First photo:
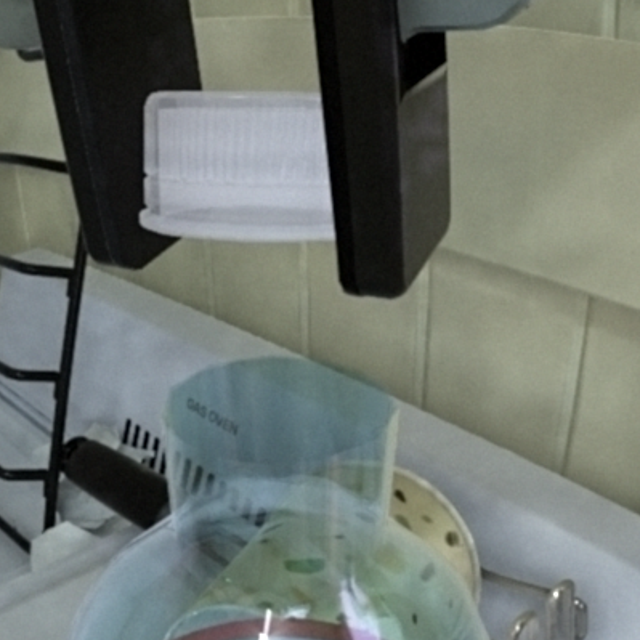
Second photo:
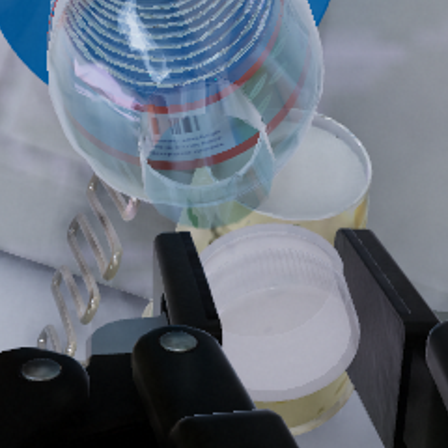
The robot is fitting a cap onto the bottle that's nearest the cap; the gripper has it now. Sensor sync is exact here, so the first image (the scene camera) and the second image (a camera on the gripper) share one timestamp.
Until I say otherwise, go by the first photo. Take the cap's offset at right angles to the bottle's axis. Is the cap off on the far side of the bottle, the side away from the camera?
Yes
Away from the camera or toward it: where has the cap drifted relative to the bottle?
Away from it
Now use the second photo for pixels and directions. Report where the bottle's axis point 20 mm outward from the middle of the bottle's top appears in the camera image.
(224, 231)
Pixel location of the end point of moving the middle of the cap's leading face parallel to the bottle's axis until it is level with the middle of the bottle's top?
(250, 240)
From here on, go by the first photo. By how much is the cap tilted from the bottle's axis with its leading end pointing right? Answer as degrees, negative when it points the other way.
-2
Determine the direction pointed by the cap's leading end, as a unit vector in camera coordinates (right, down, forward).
[-0.01, 0.87, 0.48]
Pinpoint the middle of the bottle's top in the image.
(278, 401)
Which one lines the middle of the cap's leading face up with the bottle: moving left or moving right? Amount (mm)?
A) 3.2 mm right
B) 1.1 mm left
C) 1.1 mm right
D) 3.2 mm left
C
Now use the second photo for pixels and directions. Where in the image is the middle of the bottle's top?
(209, 173)
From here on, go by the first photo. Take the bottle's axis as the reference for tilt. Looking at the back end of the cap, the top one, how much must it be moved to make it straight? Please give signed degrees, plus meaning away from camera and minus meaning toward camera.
-5°
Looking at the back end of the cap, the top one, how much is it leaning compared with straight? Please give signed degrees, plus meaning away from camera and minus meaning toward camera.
+5°
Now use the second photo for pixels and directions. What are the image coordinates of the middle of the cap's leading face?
(264, 287)
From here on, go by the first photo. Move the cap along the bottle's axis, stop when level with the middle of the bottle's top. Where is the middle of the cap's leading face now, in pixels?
(267, 339)
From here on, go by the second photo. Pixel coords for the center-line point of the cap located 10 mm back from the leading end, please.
(274, 327)
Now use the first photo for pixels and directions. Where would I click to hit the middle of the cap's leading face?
(264, 220)
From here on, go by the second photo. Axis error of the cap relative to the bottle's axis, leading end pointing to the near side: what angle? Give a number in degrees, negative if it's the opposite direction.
5
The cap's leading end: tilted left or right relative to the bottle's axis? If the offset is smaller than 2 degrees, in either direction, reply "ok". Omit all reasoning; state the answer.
ok
